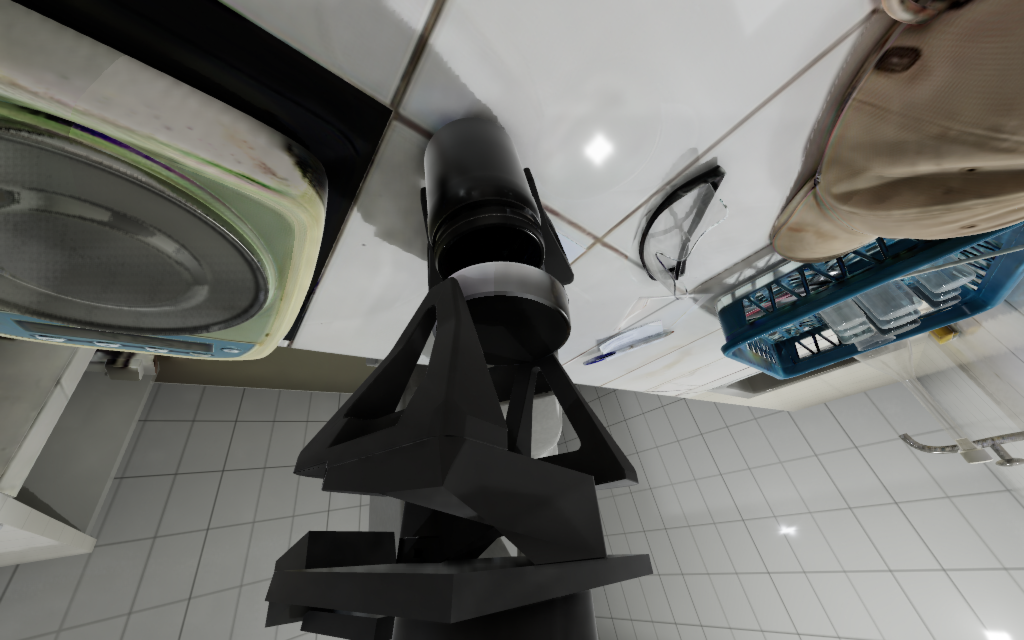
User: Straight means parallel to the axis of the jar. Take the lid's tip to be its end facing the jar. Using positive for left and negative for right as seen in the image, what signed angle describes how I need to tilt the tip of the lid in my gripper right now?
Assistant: 10°

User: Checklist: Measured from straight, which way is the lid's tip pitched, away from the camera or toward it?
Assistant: The tip is pitched 5° away from the camera.

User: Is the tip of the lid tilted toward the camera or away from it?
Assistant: away

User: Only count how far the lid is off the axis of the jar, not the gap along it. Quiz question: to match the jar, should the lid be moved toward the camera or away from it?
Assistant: Toward it

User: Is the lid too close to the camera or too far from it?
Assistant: Too far

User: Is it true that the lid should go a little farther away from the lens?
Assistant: No
